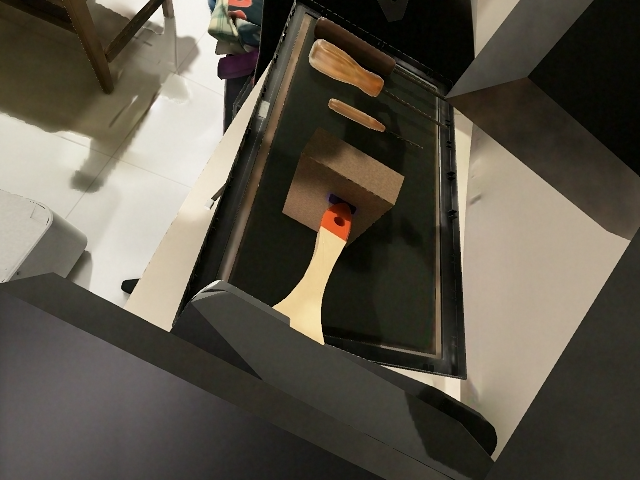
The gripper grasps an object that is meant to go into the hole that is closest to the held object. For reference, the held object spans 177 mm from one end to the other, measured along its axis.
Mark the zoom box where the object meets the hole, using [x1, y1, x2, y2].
[270, 180, 390, 300]
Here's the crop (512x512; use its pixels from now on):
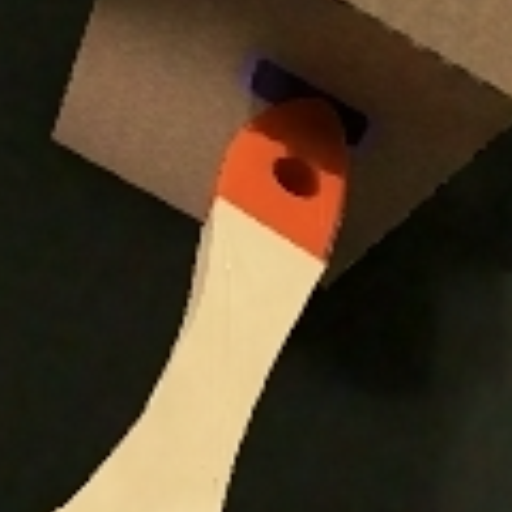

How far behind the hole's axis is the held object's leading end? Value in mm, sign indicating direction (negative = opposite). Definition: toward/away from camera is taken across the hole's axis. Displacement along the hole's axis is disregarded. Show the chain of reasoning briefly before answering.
Leading end at x=320, y=112, hole at x=308, y=105
Gap along the axis ≈ 0.8 mm
Pushed straight in, it lands at x=322, y=109
Its miss has a component of 1.8 px toward the viewer
Scale that way ≈ 3.19 px/mm
Offset = 1.8 / 3.19 = 0.6 mm
Answer: -0.6

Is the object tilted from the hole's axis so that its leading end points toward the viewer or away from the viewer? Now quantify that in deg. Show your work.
If it were straight, the object would be seen about 55° from end-on
It's seen about 41° from end-on
Its back end leans 55 - 41 = 14° toward the viewer, so its leading end points away from the viewer
Answer: Away, 14°
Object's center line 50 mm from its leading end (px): x=225, y=307
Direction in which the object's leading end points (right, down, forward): [0.36, -0.69, 0.63]
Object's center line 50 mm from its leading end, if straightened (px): x=212, y=340
